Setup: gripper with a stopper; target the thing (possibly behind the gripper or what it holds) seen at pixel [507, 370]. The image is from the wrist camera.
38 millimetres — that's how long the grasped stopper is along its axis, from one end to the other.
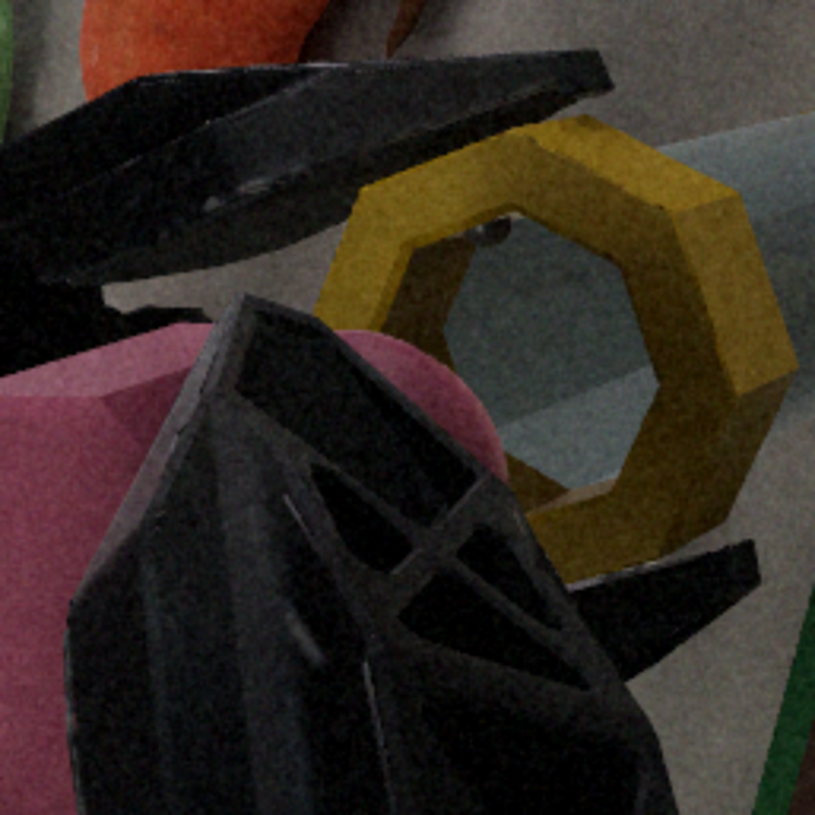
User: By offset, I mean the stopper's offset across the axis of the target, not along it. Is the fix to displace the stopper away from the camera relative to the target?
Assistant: Yes

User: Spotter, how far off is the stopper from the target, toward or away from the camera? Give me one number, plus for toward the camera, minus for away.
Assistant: +2.2 mm

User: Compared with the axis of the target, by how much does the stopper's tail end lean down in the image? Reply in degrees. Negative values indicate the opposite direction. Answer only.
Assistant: 1

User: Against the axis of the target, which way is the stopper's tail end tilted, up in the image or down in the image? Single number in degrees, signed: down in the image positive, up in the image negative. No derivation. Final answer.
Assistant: 1

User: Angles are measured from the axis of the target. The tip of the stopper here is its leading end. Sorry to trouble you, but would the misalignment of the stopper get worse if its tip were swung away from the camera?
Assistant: No

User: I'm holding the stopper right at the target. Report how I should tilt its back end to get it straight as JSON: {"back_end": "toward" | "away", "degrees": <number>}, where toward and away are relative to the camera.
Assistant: {"back_end": "toward", "degrees": 5}
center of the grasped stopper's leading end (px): (395,474)
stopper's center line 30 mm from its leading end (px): (126,590)
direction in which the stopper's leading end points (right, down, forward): [0.59, -0.22, 0.78]
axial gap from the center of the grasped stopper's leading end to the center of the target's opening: 25.3 mm
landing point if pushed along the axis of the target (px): (549,409)
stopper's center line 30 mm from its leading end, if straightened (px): (155,573)
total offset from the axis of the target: 4.6 mm
